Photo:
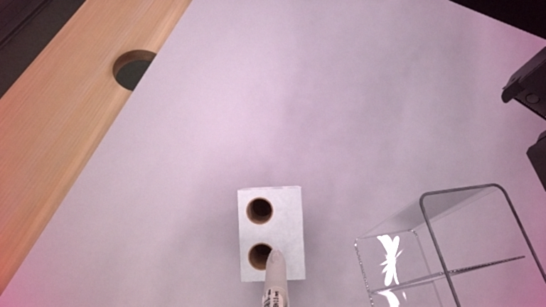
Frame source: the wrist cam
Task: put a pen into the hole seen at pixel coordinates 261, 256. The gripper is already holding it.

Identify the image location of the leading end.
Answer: [276, 249]

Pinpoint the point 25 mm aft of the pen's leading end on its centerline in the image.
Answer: [276, 267]

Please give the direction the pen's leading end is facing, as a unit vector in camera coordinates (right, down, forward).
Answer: [0.01, -0.11, 0.99]

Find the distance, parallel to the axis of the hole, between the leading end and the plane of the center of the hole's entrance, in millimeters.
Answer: Unclear when looking along the axis: roughly 0 to 18 mm. A look from the side would settle it.

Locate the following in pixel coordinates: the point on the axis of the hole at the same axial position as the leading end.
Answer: [261, 259]

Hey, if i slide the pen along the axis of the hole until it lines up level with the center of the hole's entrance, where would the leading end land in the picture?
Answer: [276, 246]

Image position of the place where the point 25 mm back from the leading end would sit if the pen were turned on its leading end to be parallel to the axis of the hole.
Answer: [275, 258]

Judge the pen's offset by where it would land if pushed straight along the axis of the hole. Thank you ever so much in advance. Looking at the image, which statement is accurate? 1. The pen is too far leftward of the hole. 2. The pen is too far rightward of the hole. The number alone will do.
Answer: 2

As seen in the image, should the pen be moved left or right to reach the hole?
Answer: Left

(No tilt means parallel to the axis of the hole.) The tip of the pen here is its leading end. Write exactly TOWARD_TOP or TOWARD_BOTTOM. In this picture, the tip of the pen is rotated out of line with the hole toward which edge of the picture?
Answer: TOWARD_TOP

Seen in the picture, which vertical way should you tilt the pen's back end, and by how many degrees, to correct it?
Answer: Up, 10.0°

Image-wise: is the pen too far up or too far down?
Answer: Too far up

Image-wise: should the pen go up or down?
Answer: Down

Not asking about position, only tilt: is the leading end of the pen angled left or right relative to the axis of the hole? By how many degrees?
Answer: 0.4° left
